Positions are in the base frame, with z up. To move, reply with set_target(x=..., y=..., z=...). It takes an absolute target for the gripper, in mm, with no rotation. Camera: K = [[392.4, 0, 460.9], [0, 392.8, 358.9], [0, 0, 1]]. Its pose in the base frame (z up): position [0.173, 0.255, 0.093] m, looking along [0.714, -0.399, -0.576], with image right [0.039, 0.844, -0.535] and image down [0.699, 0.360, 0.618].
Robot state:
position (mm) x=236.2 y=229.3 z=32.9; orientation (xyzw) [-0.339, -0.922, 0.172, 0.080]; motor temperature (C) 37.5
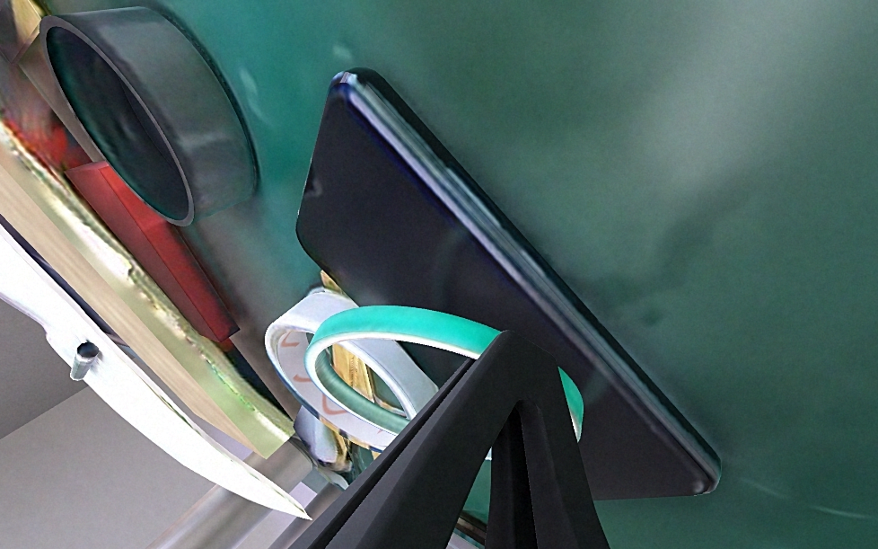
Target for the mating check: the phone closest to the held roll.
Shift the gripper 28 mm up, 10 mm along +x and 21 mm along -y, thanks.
set_target(x=246.2, y=208.3, z=60.9)
